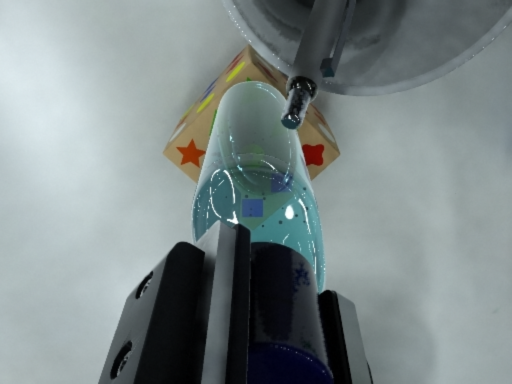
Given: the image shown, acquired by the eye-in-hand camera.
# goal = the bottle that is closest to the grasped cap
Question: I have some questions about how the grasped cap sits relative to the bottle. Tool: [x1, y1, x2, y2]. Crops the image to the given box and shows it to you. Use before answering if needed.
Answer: [90, 124, 350, 384]
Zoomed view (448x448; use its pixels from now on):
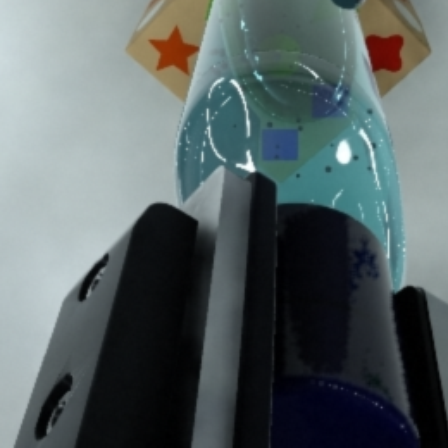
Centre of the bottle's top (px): (295, 251)
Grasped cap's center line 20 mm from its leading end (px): (296, 410)
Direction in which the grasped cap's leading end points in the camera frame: [0.00, -0.54, 0.84]
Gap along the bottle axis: 4.6 mm
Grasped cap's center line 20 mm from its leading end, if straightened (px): (297, 396)
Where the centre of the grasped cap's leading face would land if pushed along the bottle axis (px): (294, 253)
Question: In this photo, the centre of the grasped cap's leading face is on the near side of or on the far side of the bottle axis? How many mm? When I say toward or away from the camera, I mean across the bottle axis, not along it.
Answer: Far side, 0.3 mm
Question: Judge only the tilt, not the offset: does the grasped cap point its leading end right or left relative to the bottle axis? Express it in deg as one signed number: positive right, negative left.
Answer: 0
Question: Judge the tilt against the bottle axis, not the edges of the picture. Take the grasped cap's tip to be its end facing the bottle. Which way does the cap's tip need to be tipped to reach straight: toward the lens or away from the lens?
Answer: Away from the lens, by 6°.
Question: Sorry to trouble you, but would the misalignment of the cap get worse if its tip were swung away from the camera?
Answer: No
